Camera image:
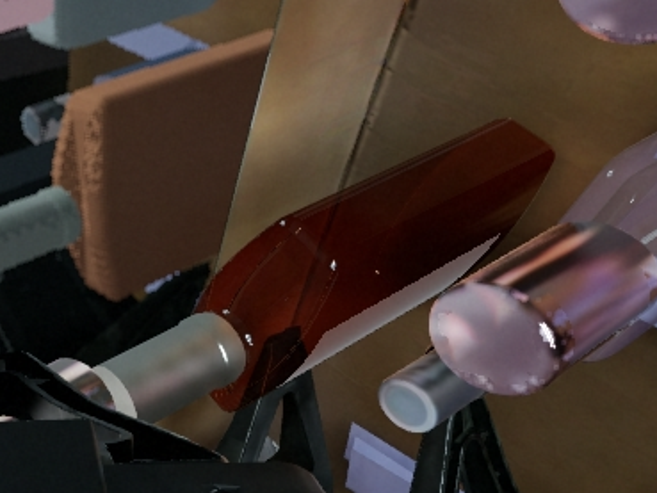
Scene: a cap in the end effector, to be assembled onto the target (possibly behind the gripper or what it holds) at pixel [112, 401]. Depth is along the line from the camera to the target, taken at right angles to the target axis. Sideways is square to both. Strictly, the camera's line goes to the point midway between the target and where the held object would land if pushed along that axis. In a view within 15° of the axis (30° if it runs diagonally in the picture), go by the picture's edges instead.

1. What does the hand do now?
Tilt the cap's tail end 4 degrees toward the top of the picture and 14 degrees away from the viewer, pivoting on its leading end. Move the cap 3.4 mm toward the bottom of the picture and 4.0 mm toward the viewer. Then slide it straight on.
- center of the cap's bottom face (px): [80, 402]
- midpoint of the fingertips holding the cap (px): [6, 416]
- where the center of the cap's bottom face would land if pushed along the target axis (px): [99, 392]
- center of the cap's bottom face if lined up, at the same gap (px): [93, 411]
